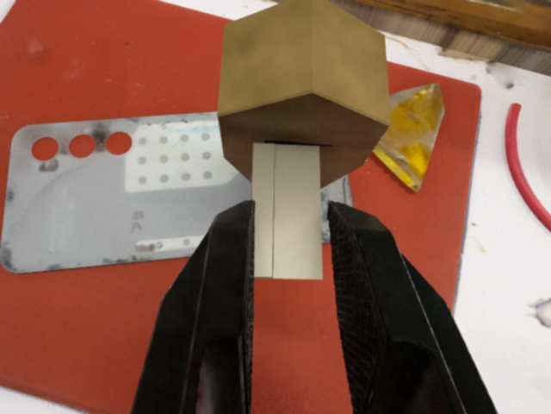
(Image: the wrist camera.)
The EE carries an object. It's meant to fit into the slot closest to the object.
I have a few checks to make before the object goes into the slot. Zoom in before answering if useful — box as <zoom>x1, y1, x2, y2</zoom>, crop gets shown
<zoom>170, 100, 390, 320</zoom>
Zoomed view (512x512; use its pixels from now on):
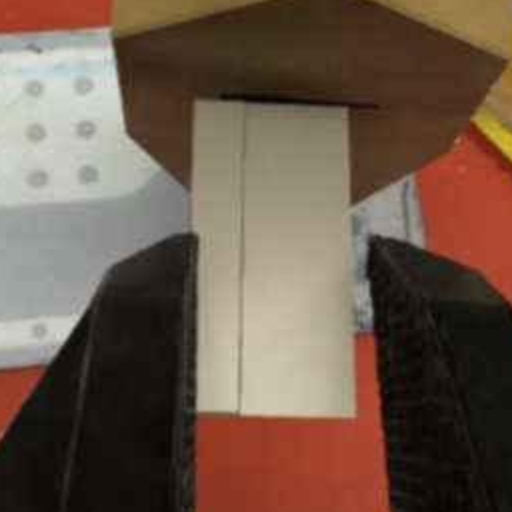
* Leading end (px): [271, 104]
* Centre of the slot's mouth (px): [300, 102]
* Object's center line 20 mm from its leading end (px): [270, 255]
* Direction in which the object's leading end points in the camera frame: [0.02, -0.94, 0.33]
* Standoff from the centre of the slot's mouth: 1.9 mm
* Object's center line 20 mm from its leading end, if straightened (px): [268, 256]
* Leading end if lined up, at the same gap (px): [300, 116]
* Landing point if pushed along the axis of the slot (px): [271, 90]
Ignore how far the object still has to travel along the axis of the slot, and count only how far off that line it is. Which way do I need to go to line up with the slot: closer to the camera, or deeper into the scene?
Deeper into the scene.
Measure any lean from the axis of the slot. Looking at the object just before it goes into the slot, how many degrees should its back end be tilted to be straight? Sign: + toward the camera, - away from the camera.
-2°
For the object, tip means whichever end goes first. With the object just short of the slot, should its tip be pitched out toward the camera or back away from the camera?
Out toward the camera
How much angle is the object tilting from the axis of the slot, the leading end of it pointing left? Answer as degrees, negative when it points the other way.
1
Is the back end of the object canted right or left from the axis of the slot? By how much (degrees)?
1 deg right
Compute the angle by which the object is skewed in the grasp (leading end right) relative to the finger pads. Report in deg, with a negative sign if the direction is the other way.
0
